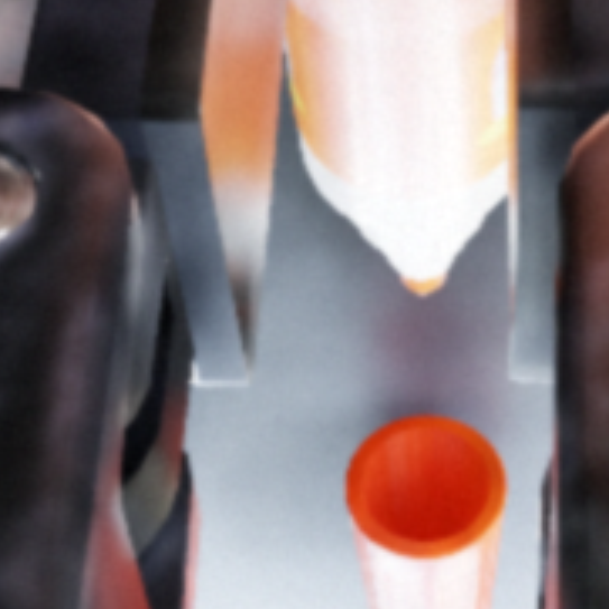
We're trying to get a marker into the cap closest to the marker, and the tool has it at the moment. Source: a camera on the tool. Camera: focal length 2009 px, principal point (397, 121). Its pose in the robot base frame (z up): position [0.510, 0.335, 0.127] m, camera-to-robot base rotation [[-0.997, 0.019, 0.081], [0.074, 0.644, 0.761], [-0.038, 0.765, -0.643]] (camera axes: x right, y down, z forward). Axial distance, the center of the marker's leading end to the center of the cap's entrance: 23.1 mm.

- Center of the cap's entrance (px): (425, 483)
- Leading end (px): (423, 287)
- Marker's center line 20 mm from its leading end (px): (417, 170)
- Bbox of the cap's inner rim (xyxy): [361, 428, 489, 541]
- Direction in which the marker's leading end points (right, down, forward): [0.04, 0.50, 0.87]
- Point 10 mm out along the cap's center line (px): (423, 423)
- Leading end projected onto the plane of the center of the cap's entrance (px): (428, 438)
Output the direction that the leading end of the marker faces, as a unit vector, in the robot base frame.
[0.04, 0.98, -0.18]
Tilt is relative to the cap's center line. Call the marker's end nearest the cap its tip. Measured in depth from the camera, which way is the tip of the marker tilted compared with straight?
Away from the camera
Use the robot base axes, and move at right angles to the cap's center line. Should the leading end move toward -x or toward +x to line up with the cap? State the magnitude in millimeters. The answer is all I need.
0.1 mm +x
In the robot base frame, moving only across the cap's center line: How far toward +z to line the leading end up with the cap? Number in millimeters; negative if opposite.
+4.6
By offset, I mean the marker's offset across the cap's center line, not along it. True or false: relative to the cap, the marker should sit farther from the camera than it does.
False
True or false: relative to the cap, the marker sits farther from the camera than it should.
True
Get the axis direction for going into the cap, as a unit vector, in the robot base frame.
[0.05, 1.00, 0.00]
